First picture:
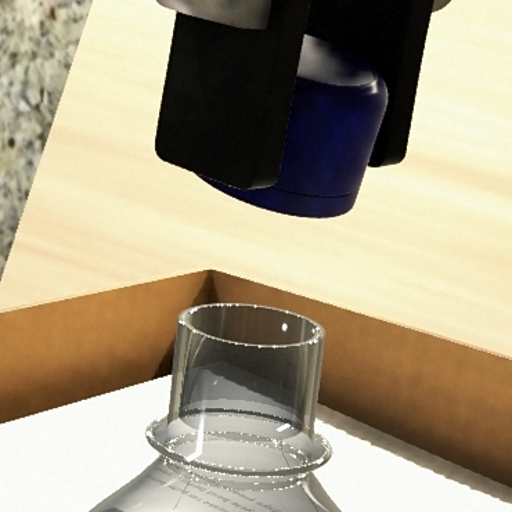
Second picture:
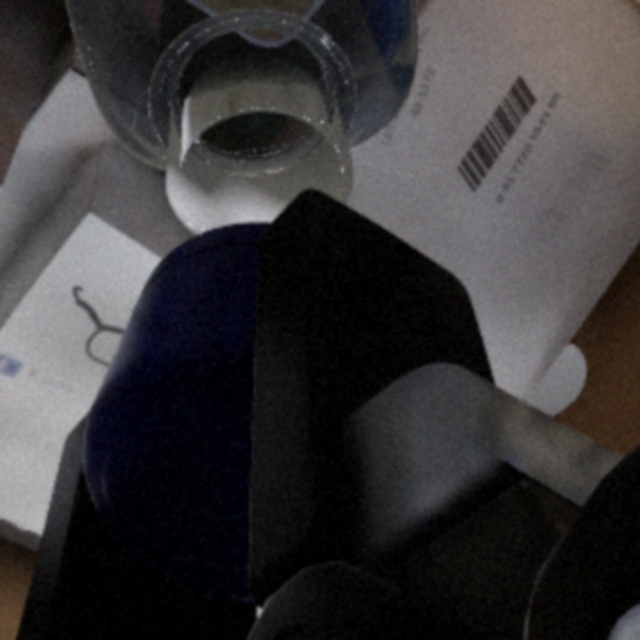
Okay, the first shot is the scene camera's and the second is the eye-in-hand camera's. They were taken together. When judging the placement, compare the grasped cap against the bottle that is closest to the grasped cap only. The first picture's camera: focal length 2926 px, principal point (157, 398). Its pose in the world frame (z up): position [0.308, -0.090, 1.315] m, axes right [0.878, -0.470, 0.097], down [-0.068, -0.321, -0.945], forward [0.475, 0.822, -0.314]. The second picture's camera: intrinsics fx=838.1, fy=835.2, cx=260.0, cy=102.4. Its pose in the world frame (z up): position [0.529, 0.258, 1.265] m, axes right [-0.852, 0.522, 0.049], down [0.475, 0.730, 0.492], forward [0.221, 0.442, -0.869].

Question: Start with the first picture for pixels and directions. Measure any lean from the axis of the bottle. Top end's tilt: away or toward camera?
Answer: toward

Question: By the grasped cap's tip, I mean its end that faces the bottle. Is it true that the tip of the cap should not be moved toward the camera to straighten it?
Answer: No

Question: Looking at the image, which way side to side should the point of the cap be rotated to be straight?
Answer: Right

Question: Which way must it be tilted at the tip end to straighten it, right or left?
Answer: right

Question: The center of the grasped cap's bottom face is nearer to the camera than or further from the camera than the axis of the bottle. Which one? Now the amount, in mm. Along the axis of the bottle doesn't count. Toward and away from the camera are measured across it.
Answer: Further, 4 mm

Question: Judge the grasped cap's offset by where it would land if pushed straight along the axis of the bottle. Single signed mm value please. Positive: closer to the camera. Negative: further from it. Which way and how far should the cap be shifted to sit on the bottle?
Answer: 4
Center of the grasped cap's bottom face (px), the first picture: (267, 177)
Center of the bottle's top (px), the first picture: (251, 325)
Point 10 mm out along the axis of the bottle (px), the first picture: (257, 268)
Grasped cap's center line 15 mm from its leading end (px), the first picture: (294, 96)
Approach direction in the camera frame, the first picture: [-0.10, 0.94, 0.31]
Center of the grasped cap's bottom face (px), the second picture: (271, 339)
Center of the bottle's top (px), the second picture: (259, 181)
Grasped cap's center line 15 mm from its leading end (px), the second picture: (249, 441)
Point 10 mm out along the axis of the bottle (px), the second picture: (263, 227)
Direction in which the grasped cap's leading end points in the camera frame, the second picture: [0.14, -0.38, 0.91]
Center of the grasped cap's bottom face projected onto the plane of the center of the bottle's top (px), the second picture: (260, 205)
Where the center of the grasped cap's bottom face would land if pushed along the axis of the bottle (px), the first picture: (252, 318)

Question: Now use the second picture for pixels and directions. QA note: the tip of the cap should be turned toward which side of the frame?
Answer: Left

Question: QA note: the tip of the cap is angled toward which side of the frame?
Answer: Right
